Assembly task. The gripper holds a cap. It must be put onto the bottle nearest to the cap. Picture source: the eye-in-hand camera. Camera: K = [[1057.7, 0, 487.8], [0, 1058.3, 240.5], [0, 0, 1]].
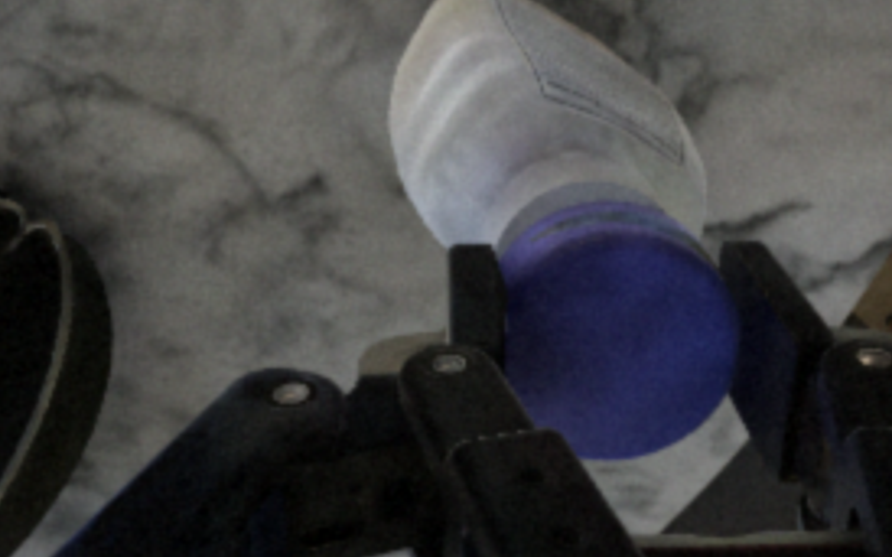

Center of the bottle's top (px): (588, 271)
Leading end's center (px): (602, 312)
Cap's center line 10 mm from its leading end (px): (612, 342)
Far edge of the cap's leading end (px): (636, 408)
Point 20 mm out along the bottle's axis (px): (607, 325)
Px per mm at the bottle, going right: 5.6
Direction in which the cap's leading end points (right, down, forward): [-0.06, -0.41, 0.91]
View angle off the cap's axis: 29°
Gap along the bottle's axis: 18 mm
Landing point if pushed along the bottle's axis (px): (585, 264)
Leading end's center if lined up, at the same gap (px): (605, 319)
